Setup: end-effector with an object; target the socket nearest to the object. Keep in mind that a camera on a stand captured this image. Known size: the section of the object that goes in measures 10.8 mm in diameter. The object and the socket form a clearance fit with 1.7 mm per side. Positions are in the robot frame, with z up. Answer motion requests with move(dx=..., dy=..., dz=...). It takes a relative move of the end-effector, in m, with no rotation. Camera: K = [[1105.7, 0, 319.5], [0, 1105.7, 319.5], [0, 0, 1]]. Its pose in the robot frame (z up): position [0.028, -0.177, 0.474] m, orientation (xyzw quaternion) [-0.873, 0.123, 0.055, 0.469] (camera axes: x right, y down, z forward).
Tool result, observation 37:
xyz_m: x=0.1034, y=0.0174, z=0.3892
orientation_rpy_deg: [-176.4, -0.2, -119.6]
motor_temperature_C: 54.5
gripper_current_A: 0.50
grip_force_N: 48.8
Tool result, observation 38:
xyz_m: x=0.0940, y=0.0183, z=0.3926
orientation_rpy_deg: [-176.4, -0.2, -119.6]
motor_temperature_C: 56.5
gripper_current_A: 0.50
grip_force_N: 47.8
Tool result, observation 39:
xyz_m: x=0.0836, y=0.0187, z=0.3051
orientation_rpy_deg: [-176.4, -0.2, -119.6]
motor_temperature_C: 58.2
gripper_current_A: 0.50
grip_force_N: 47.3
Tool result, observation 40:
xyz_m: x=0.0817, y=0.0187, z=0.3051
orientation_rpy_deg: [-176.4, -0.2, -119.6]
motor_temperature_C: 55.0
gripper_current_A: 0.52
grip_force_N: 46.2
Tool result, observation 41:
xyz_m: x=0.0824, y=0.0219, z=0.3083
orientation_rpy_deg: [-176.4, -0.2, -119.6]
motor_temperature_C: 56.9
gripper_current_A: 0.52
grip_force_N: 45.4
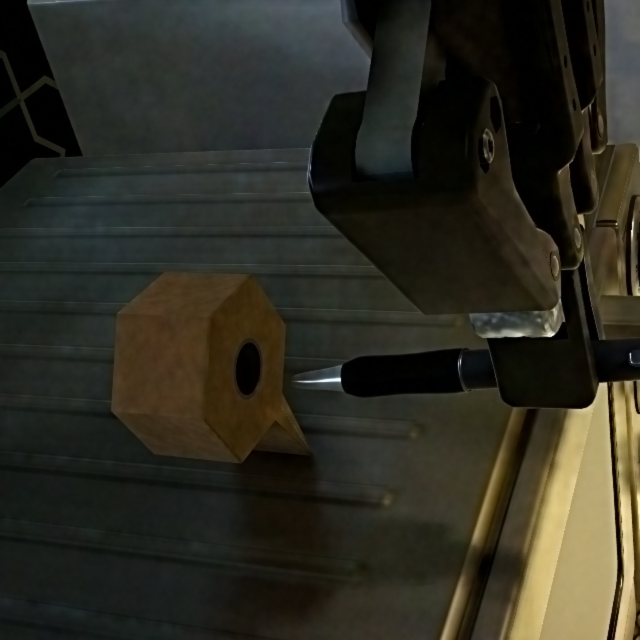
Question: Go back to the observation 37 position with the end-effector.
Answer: move(dx=0.0210, dy=-0.0045, dz=0.0809)
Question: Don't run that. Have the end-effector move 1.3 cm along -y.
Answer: move(dx=0.0000, dy=-0.0130, dz=0.0000)
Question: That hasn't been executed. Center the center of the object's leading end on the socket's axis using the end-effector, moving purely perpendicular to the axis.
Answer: move(dx=0.0021, dy=0.0036, dz=-0.0003)
